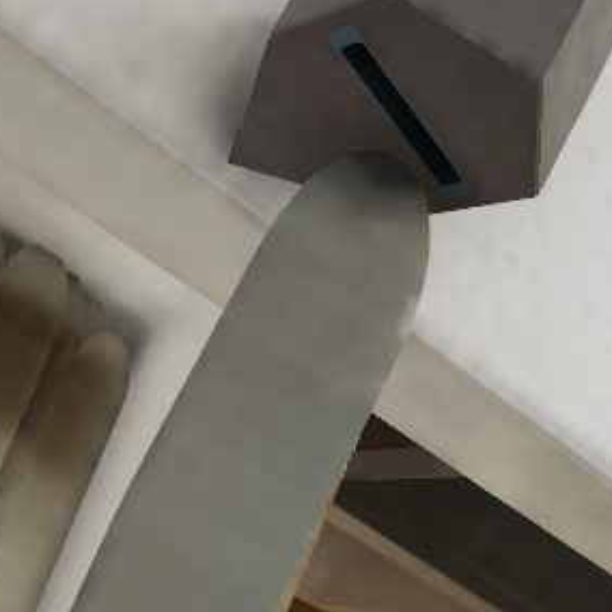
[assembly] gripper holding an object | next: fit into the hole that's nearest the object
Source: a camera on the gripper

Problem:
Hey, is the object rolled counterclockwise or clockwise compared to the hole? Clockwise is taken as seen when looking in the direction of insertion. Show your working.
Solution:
Across its leading end, its midline runs from (378, 142) to (425, 181)
Matched to the hole, that would run from (385, 138) to (419, 184)
So it's rolled about 17° counterclockwise
Answer: counterclockwise

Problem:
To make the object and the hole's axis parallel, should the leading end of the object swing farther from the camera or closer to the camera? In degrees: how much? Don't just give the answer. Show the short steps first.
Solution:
If it were straight, the object would be seen about 55° from end-on
It's seen about 52° from end-on
Its back end leans 55 - 52 = 3° closer to the camera, so its leading end points farther from the camera
Answer: closer, 3°
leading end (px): (402, 162)
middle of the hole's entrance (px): (403, 117)
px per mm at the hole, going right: 7.6
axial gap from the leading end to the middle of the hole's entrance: 6.1 mm
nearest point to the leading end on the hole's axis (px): (384, 153)
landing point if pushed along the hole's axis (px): (422, 126)
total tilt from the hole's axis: 3°
